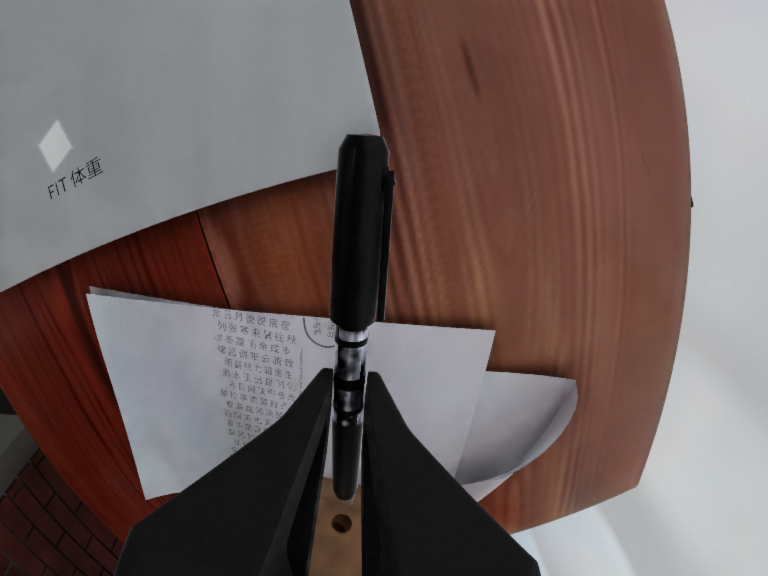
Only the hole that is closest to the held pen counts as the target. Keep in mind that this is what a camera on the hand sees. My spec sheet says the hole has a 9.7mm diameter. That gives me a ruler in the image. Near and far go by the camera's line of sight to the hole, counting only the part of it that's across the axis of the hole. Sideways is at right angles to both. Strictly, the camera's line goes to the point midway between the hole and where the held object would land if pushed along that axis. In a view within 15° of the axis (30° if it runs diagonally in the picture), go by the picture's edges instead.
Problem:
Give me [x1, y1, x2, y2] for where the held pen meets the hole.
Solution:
[290, 460, 390, 560]
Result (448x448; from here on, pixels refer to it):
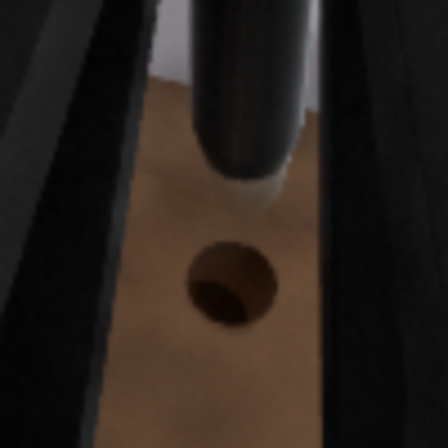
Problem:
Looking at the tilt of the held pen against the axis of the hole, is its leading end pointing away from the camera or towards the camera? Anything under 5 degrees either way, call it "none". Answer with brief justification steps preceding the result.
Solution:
Leading end at [243, 230]
30 mm back along its center line: [248, 46]
If it were straight, that would be at [309, 132]
The difference has a component of 47.1 px away from the camera
At about 11.0 px/mm, that's 47.1 / 11.0 = 4.3 mm
Its tail end leans asin(4.3 / 30) = 8° that way, so its leading end points towards the camera
Answer: Towards
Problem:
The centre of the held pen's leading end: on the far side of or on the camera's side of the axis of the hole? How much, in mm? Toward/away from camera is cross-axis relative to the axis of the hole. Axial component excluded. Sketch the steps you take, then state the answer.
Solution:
Leading end at [243, 230], hole at [231, 283]
Gap along the axis ≈ 22.1 mm
Pushed straight in, it lands at [207, 282]
Its miss has a component of 12.6 px towards the camera
Scale that way ≈ 8.6 px/mm
Offset = 12.6 / 8.6 = 1.5 mm
Answer: 1.5 mm to the camera's side
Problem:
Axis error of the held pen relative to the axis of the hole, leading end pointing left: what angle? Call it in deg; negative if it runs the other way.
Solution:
-16
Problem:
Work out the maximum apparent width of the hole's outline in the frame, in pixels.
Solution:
93
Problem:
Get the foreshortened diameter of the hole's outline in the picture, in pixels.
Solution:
82
